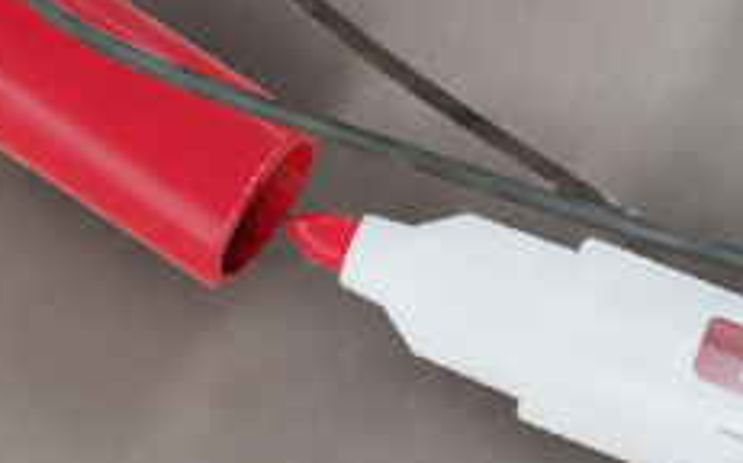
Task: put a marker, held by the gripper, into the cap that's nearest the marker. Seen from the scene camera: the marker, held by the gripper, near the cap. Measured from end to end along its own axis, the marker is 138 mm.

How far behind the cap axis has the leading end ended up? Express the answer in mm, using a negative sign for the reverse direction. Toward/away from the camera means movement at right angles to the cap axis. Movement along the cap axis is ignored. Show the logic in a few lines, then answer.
Leading end at (289, 223), cap at (267, 209)
Gap along the axis ≈ 2.7 mm
Pushed straight in, it lands at (263, 206)
Its miss has a component of 4.8 px toward the viewer
Scale that way ≈ 2.69 px/mm
Offset = 4.8 / 2.69 = 1.8 mm
Answer: -1.8
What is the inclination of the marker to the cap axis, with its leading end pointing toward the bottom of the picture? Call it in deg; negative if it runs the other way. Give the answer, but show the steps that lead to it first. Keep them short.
Leading end at (289, 223)
30 mm back along its center line: (615, 352)
If it were straight, that would be at (583, 415)
The difference has a component of 71.2 px toward the top of the picture
At about 11.79 px/mm, that's 71.2 / 11.79 = 6.0 mm
Its tail end leans asin(6.0 / 30) = 12° that way, so its leading end points toward the bottom of the picture
Answer: 12
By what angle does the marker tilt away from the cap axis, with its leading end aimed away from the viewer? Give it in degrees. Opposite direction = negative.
-2
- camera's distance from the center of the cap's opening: 15.2 cm
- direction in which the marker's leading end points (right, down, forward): [-0.93, -0.37, 0.03]
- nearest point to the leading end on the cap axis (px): (293, 226)
